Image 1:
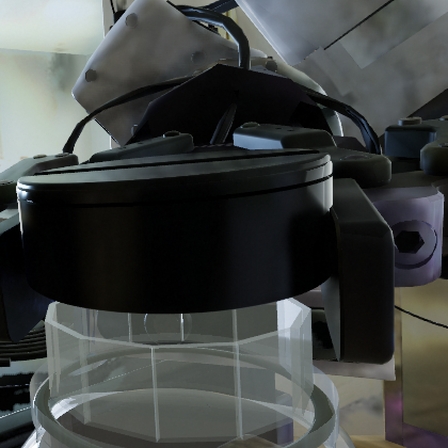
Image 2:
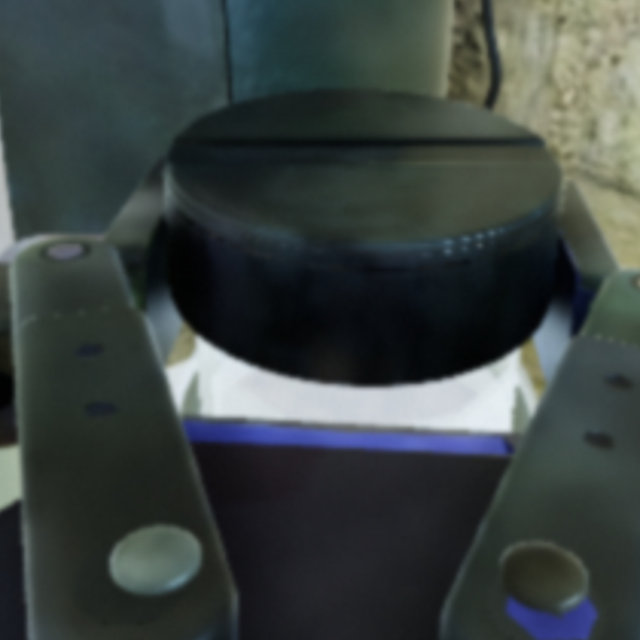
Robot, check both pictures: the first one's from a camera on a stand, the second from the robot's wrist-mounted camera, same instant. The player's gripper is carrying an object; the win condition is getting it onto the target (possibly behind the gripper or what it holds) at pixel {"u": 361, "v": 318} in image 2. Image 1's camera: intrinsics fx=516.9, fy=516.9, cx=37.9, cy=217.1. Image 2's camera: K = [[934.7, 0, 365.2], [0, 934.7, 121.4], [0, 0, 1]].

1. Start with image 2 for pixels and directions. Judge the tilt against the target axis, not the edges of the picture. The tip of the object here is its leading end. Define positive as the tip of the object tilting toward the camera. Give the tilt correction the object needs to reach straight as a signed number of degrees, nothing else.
-5
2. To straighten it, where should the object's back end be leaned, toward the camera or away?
It should be leaned toward the camera.
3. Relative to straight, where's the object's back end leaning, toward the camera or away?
It's leaning away from the camera.
